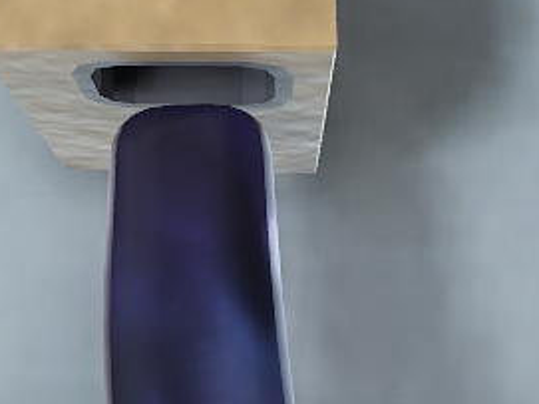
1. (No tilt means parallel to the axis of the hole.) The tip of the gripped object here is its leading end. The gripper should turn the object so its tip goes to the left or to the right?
So the tip goes to the right.
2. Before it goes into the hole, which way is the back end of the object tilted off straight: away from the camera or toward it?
The back end is tilted 7.3° toward the camera.
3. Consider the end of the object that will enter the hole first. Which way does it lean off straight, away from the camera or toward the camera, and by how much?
Away from the camera, 7.3°
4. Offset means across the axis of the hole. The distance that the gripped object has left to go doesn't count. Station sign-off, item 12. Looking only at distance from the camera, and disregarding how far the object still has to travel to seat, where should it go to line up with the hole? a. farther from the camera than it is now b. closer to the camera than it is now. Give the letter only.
b
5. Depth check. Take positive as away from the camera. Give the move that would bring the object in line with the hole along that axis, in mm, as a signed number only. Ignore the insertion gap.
-3.3
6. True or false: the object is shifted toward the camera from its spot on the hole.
False
